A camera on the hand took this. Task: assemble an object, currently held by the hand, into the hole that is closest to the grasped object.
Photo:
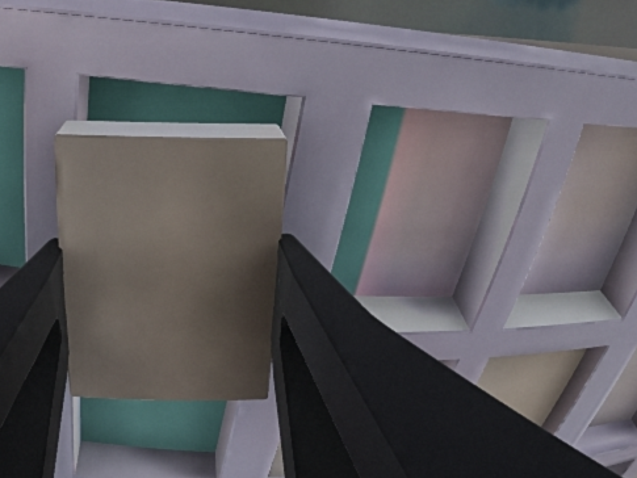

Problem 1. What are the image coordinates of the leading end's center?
(170, 258)

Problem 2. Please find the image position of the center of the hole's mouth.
(175, 219)

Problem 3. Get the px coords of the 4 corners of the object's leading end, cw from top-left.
(64, 119), (278, 123), (262, 371), (77, 367)

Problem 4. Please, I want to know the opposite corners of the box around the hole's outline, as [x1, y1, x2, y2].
[71, 73, 304, 331]

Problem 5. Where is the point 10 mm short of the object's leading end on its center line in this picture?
(169, 284)

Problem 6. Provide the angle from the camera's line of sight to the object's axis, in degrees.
26°

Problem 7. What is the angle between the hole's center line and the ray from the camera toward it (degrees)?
33°

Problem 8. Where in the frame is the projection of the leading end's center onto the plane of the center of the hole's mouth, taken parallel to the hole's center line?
(171, 230)

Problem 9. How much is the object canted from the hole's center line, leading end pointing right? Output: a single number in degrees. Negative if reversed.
0

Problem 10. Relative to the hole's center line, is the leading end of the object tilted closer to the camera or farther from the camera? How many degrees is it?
Farther, 10°

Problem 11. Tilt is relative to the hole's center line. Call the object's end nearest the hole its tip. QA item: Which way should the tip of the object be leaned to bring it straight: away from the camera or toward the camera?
The tip should be leaned 10° toward the camera.

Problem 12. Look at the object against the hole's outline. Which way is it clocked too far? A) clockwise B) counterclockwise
B

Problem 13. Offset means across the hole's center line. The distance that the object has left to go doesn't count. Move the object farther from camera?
No

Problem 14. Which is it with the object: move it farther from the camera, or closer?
Move it closer to the camera, 3 mm.
